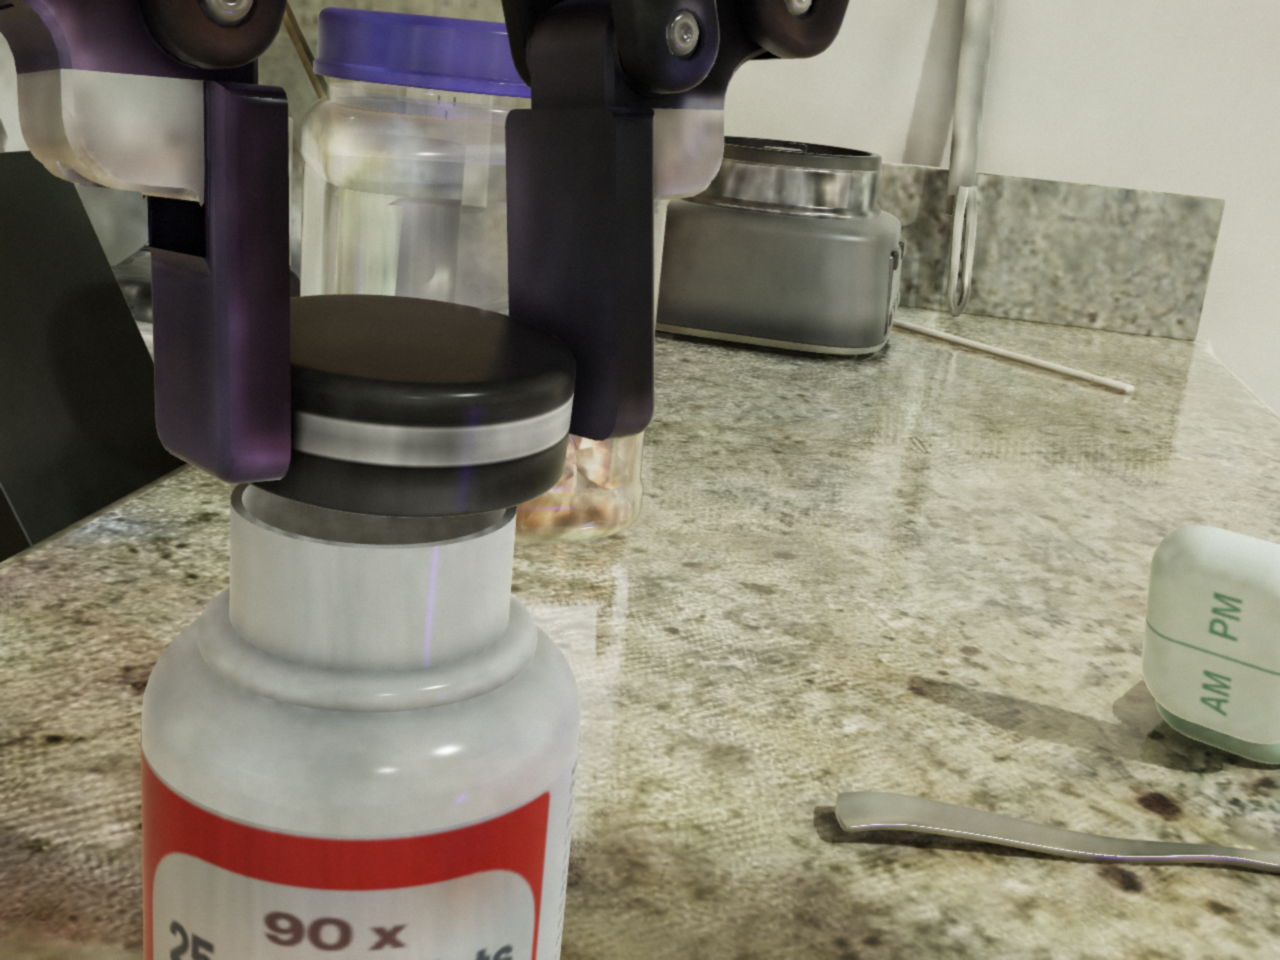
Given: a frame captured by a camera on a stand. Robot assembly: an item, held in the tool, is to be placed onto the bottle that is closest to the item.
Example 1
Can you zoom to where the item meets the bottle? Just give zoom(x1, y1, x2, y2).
zoom(50, 190, 560, 700)
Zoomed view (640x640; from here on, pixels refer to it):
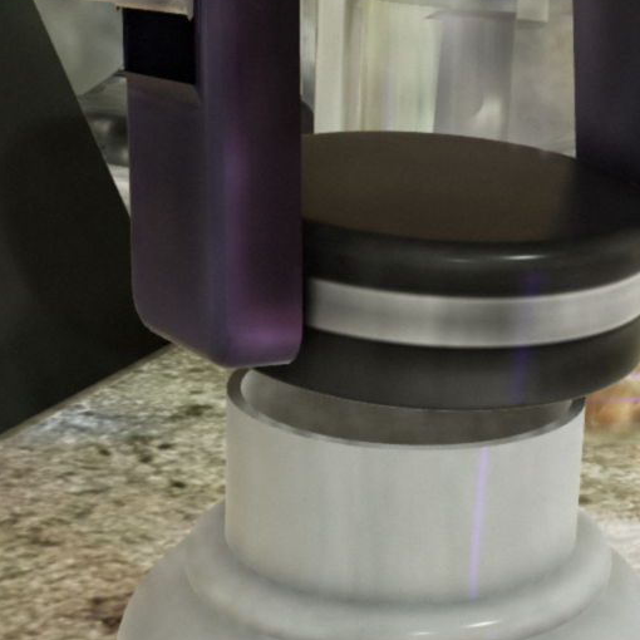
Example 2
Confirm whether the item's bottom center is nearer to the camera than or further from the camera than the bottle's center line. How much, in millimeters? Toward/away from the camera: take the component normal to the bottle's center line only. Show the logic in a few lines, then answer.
Bottom at (431, 331), bottle at (409, 387)
Gap along the axis ≈ 3.5 mm
Pushed straight on, it lands at (429, 366)
Its miss has a component of 21.3 px further from the camera
Scale that way ≈ 3.44 px/mm
Offset = 21.3 / 3.44 = 6.2 mm
Answer: Further, 6.2 mm
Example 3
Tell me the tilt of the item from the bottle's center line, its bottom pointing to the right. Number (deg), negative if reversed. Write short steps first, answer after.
Bottom at (431, 331)
10 mm back along its center line: (438, 227)
If it were straight, that would be at (435, 226)
The difference has a component of 2.8 px to the right
At about 11.17 px/mm, that's 2.8 / 11.17 = 0.3 mm
Its top leans asin(0.3 / 10) = 2° that way, so its bottom points to the left
Answer: -2
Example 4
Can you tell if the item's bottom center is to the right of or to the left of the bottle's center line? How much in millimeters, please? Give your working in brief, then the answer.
Bottom at (431, 331), bottle at (409, 387)
Gap along the axis ≈ 3.5 mm
Pushed straight on, it lands at (429, 366)
Its miss has a component of 19.5 px to the right
Scale that way ≈ 11.1 px/mm
Offset = 19.5 / 11.1 = 1.8 mm
Answer: Right, 1.8 mm
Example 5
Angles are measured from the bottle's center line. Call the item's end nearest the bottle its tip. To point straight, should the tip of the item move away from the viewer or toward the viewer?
toward
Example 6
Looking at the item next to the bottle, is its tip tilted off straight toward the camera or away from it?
Its tip is tilted off away from the camera.
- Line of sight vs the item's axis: 70 degrees
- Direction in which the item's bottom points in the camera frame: [-0.12, 0.93, 0.34]
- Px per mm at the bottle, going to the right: 11.3
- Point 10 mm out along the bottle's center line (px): (413, 279)
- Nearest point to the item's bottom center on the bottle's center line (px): (410, 350)
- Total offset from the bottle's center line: 6.4 mm
